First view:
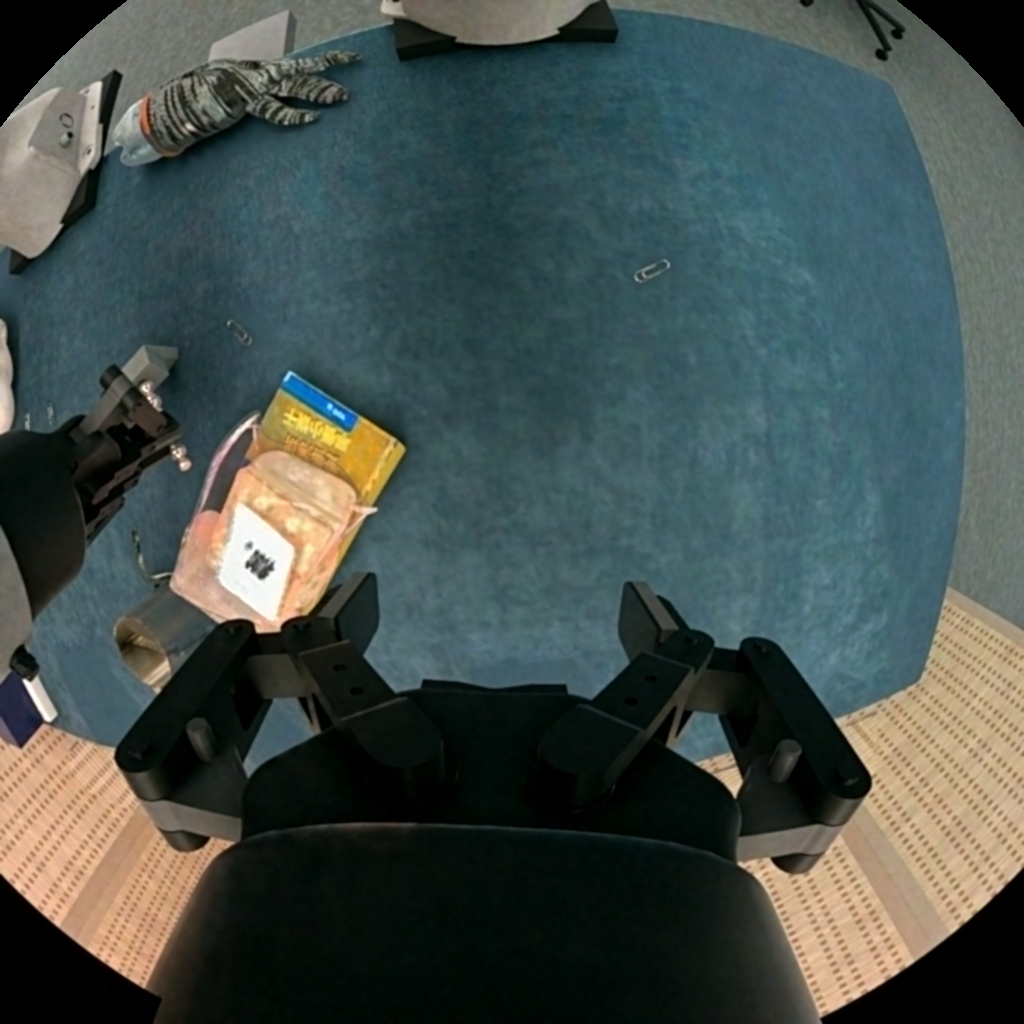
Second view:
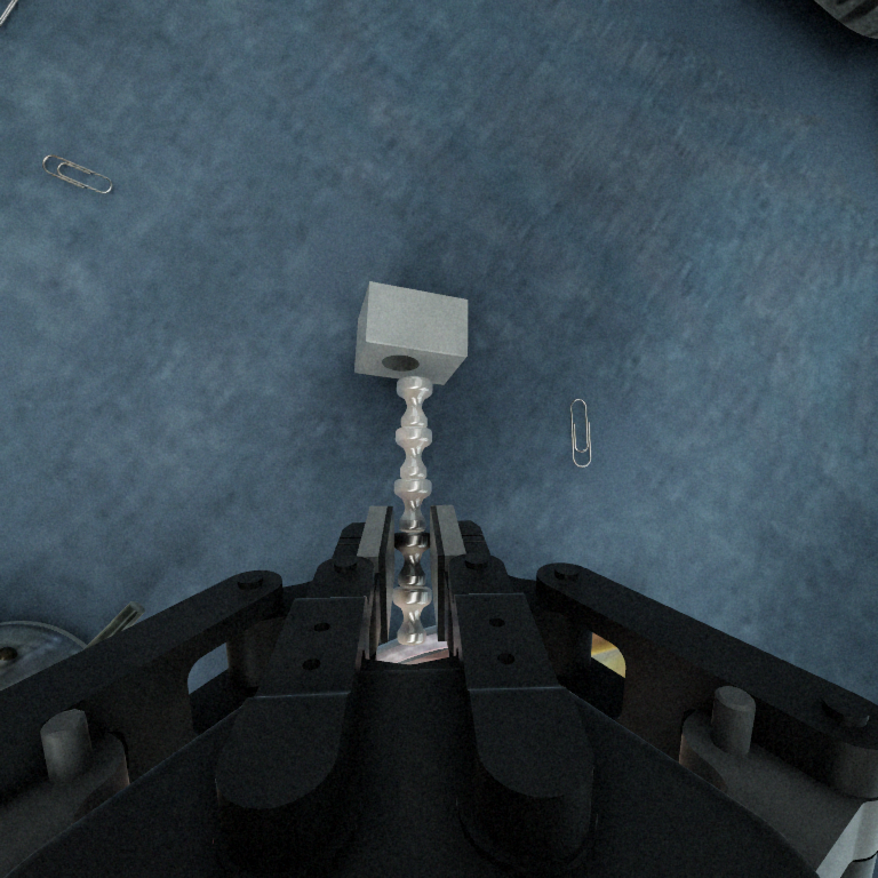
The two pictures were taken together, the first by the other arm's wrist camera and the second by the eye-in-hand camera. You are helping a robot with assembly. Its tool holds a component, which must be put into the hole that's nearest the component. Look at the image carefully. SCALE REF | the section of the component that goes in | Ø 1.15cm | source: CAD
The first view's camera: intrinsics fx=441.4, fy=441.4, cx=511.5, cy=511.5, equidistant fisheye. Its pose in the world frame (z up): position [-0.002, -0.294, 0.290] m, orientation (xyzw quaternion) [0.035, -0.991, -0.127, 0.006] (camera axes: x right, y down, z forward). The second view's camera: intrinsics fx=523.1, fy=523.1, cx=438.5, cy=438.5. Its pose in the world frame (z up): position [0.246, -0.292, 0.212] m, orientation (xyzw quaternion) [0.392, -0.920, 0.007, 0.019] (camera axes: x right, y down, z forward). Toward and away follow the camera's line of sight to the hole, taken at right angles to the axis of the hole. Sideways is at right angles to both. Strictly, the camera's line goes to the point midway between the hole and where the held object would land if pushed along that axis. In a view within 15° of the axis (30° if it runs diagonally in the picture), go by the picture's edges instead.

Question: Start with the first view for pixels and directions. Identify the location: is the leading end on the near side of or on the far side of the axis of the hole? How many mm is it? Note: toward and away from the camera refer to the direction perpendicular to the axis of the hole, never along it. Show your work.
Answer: The first view: leading end at (146, 386), hole at (142, 385)
The second view: leading end at (414, 381), hole at (400, 363)
Let g be the gap along the axis, d the offset away from the first view's camera, and s the offset to the right in the first view
s ≈ 2.9 mm
In the first view it looks 1.7 mm out along the axis: 0.7 g + 0.71 d = 1.7
In the second view it looks 4.8 mm across the axis (right is positive): -0.69 d + 0.73 s = 4.8
Solving: g = 6.4 mm, d = -3.9 mm
So: near side, 3.9 mm
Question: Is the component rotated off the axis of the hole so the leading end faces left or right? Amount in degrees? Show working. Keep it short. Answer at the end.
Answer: Leading end at (146, 386)
50 mm back along its center line: (169, 434)
If it were straight, that would be at (163, 435)
The difference has a component of 5.7 px right
At about 1.4 px/mm, that's 5.7 / 1.4 = 4.1 mm
Its rear end leans asin(4.1 / 50) = 5° that way, so its leading end points left
So: left, 5°
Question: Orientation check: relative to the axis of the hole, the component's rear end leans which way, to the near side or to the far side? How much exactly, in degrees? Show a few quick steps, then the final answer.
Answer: If it were straight, the component would be seen about 45° from end-on
It's seen about 48° from end-on
Its rear end leans 48 - 45 = 3° to the far side, so its leading end points to the near side
So: far side, 3°
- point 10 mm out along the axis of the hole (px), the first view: (145, 394)
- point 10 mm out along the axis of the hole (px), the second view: (399, 391)
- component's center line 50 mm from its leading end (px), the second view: (412, 539)
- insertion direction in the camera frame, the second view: [0.02, -0.96, 0.29]
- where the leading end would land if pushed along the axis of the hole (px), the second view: (415, 363)
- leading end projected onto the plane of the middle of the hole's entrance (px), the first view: (144, 380)
